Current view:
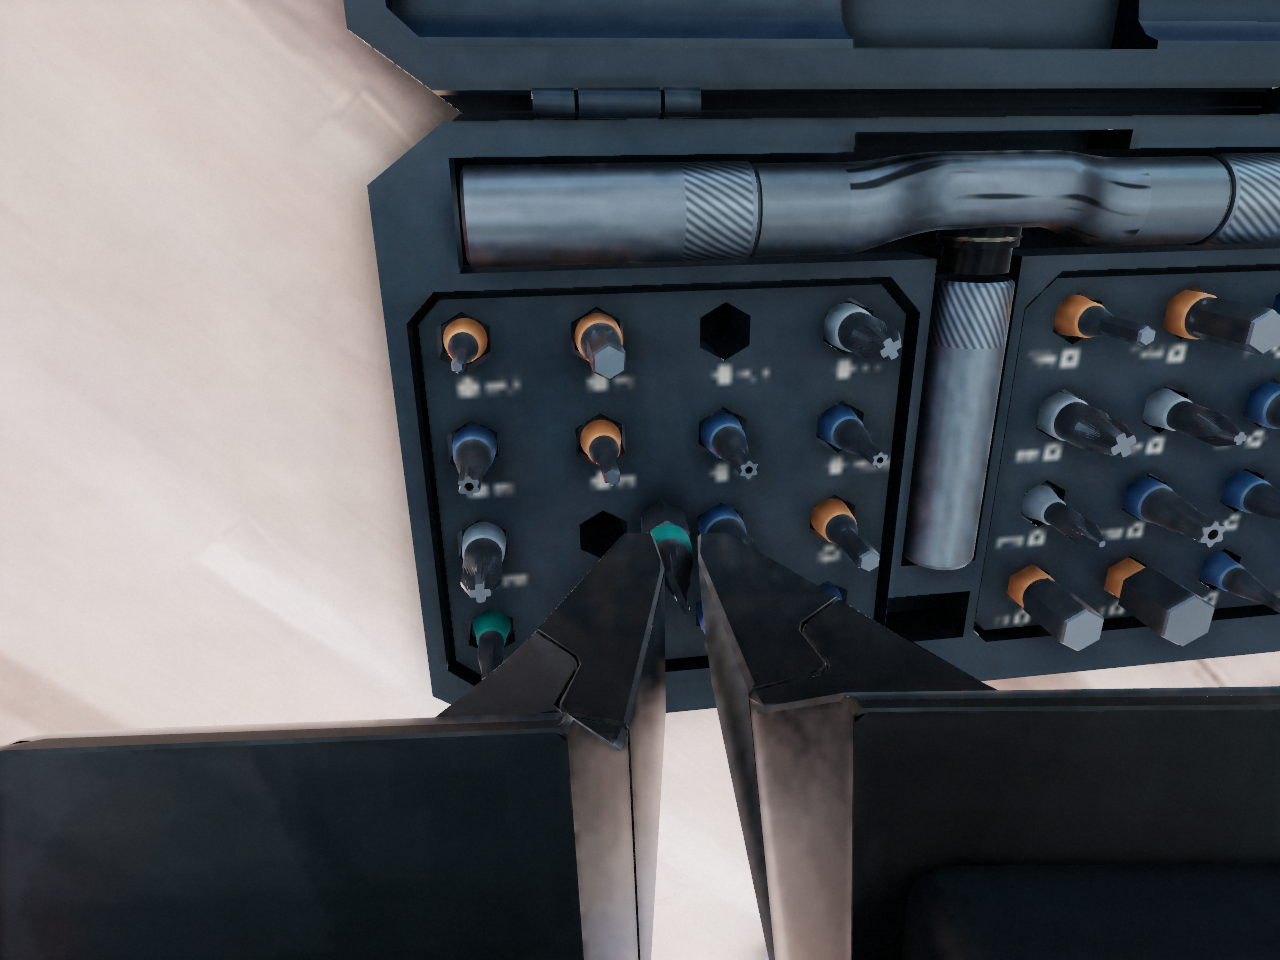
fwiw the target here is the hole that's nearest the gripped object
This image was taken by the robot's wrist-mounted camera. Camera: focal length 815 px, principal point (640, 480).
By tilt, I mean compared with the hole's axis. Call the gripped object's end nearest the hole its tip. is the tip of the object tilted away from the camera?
yes
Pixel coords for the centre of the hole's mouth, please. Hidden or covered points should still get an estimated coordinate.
(603, 535)
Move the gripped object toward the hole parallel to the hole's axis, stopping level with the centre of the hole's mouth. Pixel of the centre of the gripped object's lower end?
(660, 519)
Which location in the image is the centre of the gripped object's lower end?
(662, 523)
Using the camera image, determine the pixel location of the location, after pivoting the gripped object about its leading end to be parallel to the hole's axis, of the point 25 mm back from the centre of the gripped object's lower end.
(696, 608)
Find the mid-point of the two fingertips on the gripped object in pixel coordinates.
(670, 580)
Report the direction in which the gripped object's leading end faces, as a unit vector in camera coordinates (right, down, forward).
[-0.05, -0.27, 0.96]
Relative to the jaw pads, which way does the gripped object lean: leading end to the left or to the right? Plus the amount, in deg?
left, 1°
